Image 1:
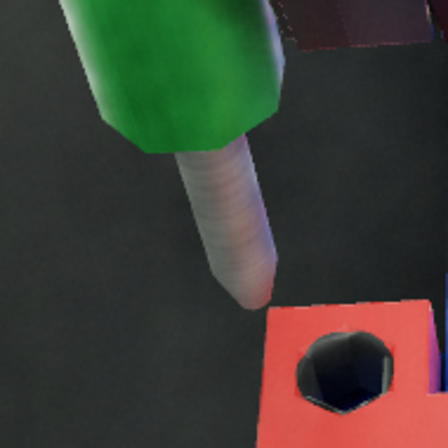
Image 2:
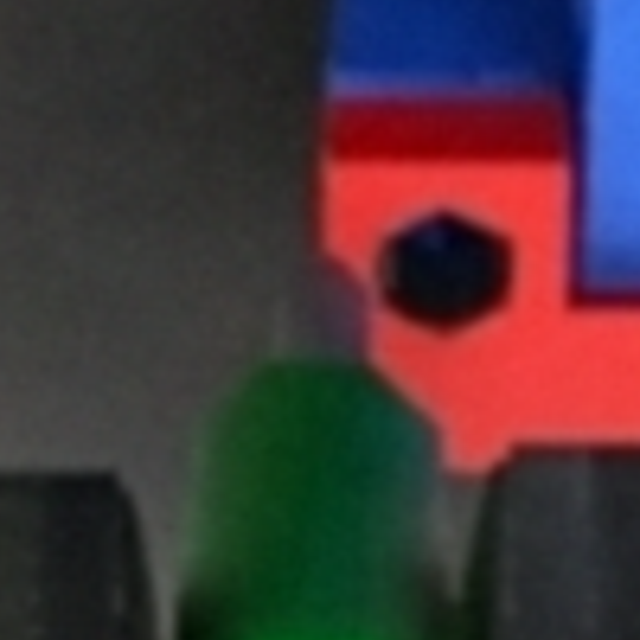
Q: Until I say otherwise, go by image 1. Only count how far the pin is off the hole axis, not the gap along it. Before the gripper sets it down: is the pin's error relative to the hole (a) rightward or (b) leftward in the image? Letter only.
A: b
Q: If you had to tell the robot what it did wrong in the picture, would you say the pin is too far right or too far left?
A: I'd say it's too far left.
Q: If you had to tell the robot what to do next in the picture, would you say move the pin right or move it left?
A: I'd say move it right.
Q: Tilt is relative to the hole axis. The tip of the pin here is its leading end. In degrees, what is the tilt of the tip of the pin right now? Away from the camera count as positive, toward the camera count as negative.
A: -3°
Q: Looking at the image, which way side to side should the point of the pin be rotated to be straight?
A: Right
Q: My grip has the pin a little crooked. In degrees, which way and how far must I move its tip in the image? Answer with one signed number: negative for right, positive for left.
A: -2°
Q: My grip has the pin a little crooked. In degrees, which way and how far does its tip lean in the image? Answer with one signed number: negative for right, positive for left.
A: 2°
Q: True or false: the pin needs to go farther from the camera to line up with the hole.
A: False
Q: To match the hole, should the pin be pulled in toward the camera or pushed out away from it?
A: Pulled in
